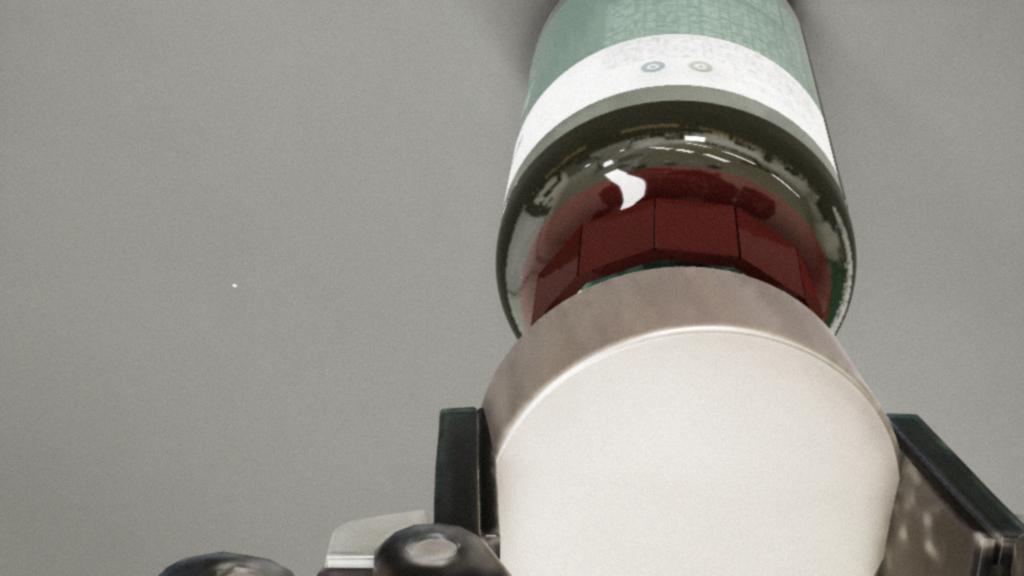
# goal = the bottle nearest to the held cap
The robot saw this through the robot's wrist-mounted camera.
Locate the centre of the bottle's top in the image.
(675, 375)

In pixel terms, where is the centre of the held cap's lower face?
(668, 442)

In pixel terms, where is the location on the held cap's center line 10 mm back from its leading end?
(681, 482)

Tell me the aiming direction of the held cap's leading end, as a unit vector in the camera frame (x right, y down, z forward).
[-0.04, -0.42, 0.90]

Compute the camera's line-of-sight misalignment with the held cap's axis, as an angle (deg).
33.9

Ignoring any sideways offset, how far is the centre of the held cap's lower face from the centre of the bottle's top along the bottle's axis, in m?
0.0224 m

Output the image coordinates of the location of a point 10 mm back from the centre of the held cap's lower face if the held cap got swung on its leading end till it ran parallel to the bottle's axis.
(669, 492)

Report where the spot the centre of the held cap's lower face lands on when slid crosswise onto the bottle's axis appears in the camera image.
(677, 473)

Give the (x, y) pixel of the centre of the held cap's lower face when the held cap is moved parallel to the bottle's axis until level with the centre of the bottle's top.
(667, 344)

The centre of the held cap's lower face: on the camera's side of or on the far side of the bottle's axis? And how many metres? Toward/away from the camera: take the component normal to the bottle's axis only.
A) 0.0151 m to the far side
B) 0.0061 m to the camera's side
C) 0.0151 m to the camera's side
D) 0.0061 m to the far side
B

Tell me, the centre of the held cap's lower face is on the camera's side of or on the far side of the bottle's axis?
camera's side

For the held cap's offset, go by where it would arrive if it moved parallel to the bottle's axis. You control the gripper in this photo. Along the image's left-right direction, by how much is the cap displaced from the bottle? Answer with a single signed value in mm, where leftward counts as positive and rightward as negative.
+1.1 mm

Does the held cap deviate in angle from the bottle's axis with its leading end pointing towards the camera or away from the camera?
away
